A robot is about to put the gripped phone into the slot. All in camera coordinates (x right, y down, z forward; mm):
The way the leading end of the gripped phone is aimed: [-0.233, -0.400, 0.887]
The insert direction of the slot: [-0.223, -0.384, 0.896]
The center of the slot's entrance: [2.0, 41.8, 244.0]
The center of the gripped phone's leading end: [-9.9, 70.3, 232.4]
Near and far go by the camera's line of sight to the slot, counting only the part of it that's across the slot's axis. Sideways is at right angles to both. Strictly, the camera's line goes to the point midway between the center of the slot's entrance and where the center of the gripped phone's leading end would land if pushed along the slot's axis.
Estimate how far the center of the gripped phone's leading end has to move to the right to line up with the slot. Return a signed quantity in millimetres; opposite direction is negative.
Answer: 21.6
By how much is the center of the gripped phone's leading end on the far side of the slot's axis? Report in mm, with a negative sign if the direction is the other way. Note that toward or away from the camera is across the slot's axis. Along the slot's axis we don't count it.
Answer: 16.5
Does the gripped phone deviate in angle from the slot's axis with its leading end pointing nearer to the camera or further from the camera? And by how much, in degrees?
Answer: Nearer, 1°
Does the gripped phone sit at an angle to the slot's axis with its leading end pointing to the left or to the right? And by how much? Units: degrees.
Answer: 0°
